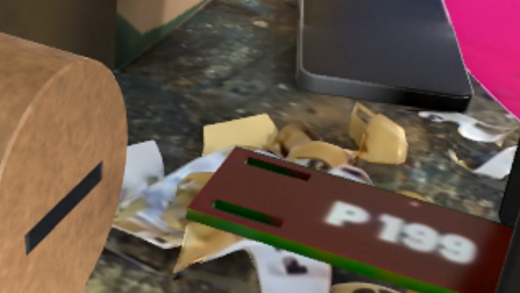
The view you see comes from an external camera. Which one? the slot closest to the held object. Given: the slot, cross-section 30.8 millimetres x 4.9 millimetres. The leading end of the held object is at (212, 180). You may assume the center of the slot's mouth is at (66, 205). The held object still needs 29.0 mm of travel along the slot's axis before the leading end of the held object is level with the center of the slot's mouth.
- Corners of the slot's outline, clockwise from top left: (28, 232), (99, 163), (99, 181), (29, 252)
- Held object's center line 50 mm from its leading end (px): (449, 252)

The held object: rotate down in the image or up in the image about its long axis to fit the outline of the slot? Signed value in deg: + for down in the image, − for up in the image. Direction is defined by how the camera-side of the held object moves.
1

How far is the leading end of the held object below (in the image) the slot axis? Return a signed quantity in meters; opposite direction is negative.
-0.014

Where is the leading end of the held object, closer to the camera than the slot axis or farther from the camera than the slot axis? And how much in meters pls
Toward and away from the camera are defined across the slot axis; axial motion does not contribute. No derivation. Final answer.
Farther, 0.002 m

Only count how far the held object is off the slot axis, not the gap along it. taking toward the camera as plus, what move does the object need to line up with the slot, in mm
+2 mm

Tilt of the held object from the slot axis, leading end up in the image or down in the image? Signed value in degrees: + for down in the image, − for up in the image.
1
